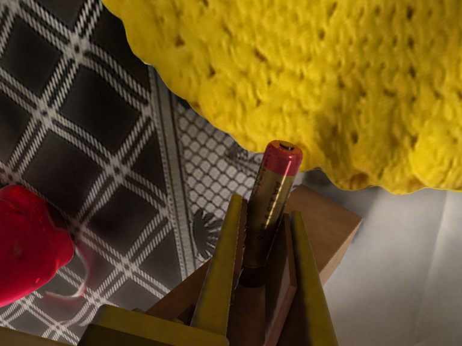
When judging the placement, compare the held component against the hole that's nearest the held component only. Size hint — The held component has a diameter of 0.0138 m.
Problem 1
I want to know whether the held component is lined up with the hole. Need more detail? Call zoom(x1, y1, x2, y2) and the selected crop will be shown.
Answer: zoom(150, 146, 350, 346)
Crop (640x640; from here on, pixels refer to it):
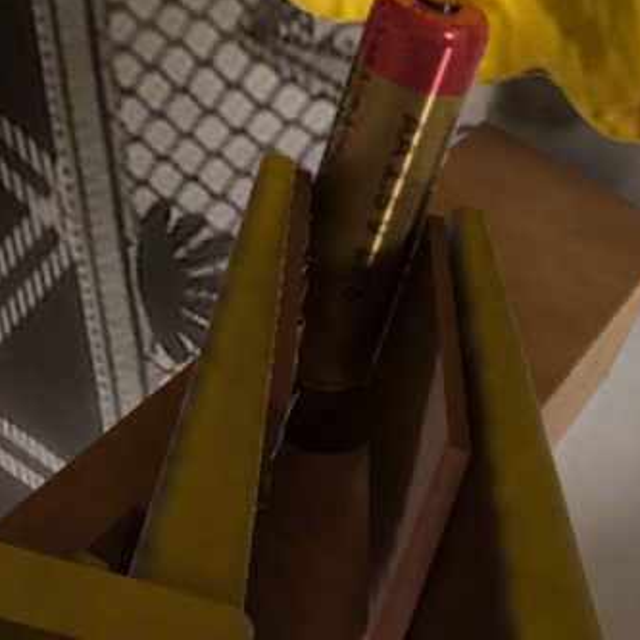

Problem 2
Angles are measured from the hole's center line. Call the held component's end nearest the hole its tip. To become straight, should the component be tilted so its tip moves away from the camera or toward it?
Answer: It should be tilted so its tip moves away from the camera.

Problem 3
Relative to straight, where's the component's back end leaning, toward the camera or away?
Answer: It's leaning away from the camera.

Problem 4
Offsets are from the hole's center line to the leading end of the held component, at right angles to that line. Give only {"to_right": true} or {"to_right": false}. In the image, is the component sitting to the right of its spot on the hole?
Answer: {"to_right": false}

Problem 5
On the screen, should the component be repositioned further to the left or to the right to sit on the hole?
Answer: It should be repositioned further to the right.

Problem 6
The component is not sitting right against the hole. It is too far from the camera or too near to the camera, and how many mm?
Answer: Too far from the camera, by 2.8 mm.

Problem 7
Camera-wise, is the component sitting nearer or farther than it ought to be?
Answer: farther
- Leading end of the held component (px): (314, 358)
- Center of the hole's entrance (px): (313, 402)
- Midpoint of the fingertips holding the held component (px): (343, 278)
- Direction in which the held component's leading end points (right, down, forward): [-0.26, 0.88, 0.40]

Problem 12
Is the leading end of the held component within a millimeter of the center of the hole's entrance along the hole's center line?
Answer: No
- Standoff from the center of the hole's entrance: 4.4 mm
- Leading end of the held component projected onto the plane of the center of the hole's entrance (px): (306, 382)
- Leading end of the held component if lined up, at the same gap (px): (322, 377)
